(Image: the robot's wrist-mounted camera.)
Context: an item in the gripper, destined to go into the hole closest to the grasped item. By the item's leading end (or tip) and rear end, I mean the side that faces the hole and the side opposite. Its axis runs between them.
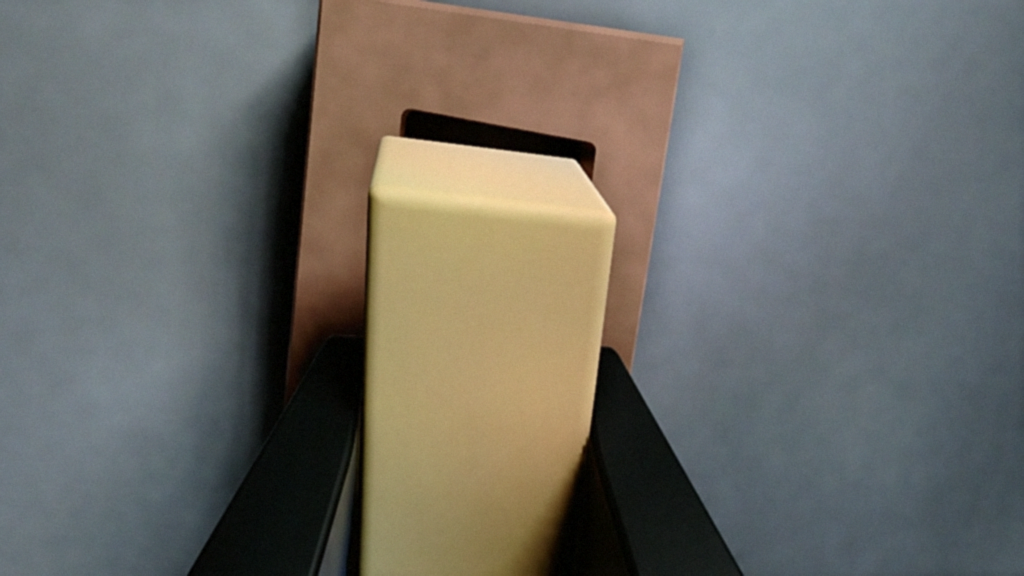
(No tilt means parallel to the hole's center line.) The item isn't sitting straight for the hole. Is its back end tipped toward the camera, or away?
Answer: Away

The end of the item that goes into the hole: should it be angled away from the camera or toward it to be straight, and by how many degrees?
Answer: Away from the camera, 12°

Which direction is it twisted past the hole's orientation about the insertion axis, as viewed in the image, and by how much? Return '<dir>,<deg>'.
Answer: counterclockwise,3

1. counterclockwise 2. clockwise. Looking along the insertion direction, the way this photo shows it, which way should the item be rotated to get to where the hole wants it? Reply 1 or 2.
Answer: 2

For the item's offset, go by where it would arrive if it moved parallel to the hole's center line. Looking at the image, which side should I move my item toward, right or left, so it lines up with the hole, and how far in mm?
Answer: Right, 1.5 mm
